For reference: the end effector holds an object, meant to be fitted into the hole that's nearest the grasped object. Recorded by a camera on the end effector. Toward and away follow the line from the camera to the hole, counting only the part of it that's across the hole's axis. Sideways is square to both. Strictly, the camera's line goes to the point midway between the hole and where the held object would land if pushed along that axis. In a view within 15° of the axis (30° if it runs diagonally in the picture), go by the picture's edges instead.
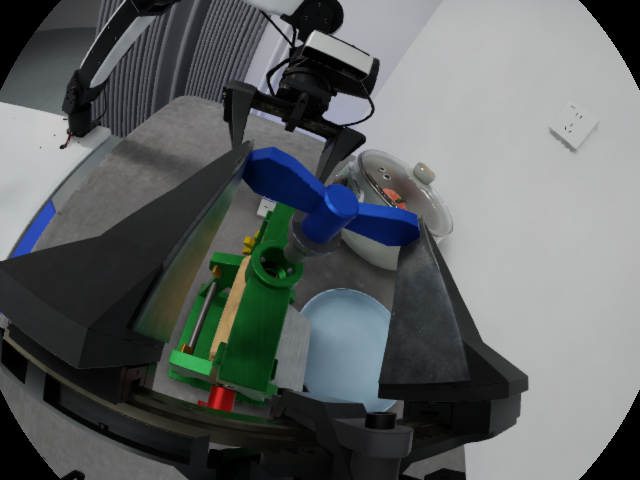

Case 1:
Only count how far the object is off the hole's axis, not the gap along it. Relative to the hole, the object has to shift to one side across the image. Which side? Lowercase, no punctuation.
left
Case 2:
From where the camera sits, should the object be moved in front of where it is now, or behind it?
in front
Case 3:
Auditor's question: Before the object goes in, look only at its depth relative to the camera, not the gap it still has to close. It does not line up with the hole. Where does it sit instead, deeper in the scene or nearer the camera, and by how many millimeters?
Deeper in the scene, 3.5 mm
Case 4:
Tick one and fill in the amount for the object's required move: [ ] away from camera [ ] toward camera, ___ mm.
Toward camera, 3.5 mm
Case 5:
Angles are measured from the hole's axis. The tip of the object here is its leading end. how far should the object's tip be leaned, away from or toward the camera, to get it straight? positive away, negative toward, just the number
-11.1°
